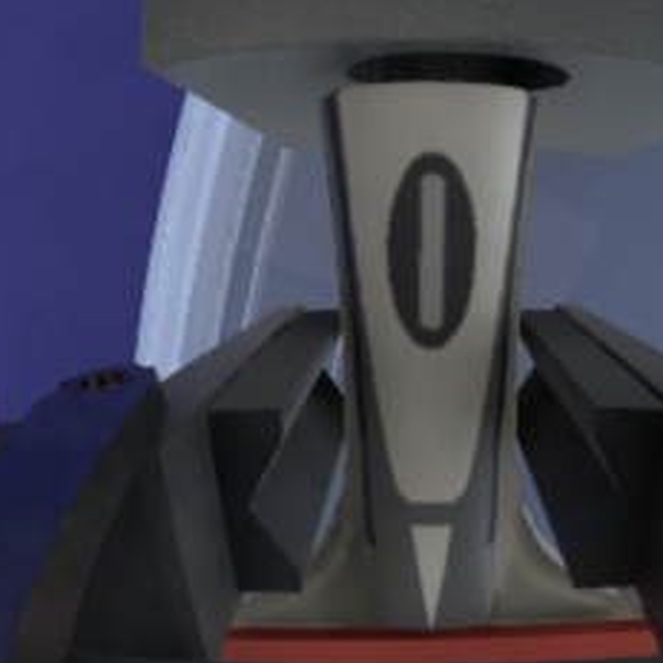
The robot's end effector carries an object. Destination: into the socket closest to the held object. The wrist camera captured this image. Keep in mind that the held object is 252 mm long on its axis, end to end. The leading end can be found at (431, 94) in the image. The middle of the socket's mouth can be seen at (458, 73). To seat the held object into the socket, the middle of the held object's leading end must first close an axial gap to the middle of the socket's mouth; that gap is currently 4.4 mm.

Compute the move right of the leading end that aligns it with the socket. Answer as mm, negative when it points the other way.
+4.2
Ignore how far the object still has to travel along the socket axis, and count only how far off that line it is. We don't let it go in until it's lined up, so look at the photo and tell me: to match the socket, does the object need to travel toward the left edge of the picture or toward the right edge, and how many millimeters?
Toward the right edge, 4.2 mm
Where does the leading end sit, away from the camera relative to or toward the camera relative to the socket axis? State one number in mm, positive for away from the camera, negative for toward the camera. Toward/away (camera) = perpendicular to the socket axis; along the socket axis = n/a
-2.5
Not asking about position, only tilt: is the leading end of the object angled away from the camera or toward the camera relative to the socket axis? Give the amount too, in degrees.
Toward, 3 deg
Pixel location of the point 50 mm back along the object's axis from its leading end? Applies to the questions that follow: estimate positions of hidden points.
(430, 387)
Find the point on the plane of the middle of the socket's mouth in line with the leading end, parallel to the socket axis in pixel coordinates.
(431, 69)
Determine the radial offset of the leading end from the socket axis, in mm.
4.9 mm
